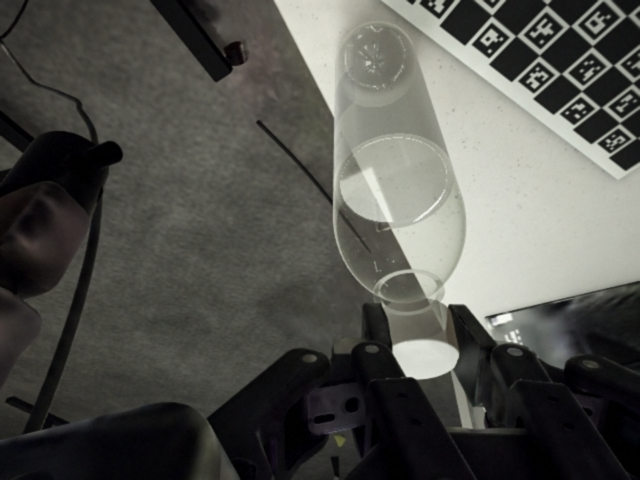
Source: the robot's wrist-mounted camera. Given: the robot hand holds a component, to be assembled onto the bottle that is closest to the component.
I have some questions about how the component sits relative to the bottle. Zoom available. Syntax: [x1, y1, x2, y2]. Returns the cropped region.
[290, 160, 520, 390]
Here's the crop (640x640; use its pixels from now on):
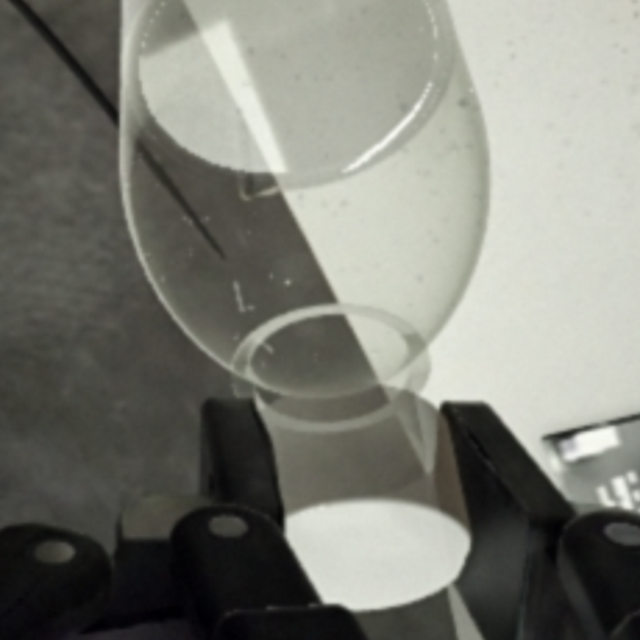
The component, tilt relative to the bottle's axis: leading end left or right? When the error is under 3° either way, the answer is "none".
none
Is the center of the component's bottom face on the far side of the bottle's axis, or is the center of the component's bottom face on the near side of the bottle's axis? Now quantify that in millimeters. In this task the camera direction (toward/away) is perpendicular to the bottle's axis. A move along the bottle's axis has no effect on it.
Near side, 20 mm
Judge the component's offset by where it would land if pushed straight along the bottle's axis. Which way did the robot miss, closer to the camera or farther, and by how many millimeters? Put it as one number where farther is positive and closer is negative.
-20 mm
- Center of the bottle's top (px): (330, 377)
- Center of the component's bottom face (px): (342, 445)
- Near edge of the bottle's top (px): (321, 314)
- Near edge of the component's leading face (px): (333, 383)
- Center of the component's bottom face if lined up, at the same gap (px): (351, 518)
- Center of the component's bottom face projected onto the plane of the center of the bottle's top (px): (321, 302)
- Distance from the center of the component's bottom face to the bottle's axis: 20 mm
